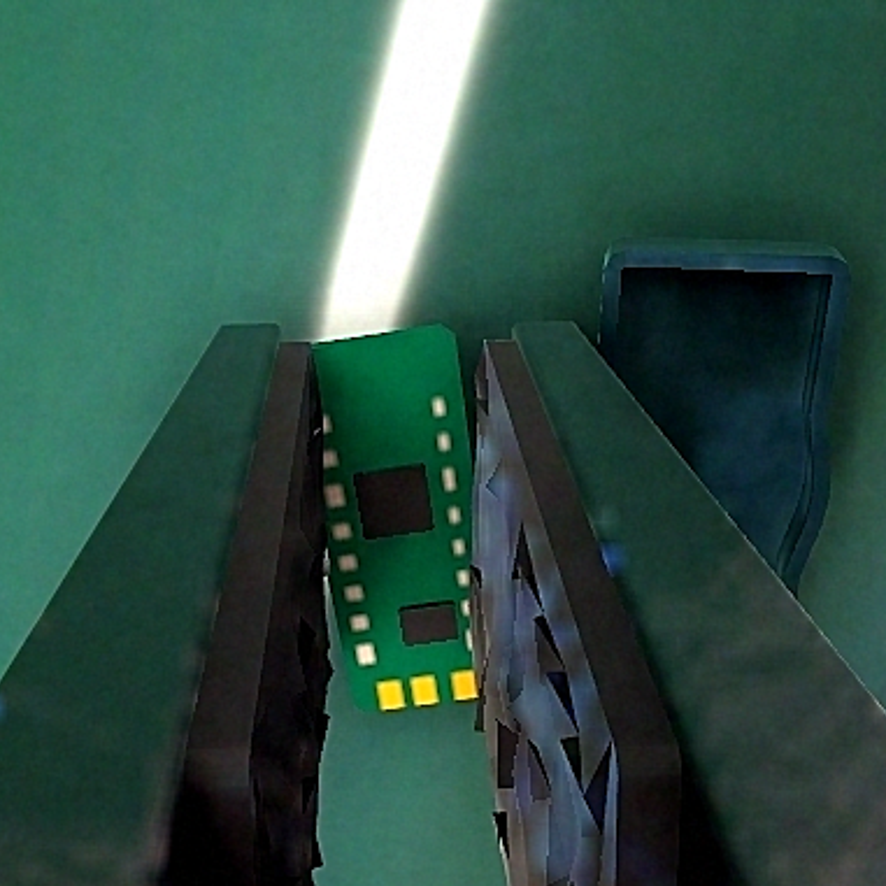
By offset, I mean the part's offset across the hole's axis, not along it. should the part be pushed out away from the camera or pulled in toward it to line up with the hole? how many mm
pulled in toward the camera, 4 mm
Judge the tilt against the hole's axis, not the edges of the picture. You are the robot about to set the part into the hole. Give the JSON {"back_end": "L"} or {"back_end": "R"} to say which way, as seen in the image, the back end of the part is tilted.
{"back_end": "R"}
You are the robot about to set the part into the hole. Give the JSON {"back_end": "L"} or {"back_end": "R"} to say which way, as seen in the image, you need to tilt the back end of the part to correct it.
{"back_end": "L"}
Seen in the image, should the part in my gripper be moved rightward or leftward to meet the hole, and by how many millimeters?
Rightward, 20 mm
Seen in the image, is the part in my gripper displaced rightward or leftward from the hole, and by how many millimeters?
Leftward, 20 mm
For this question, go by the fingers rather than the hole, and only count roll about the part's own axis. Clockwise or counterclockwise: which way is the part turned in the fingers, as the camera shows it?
counterclockwise
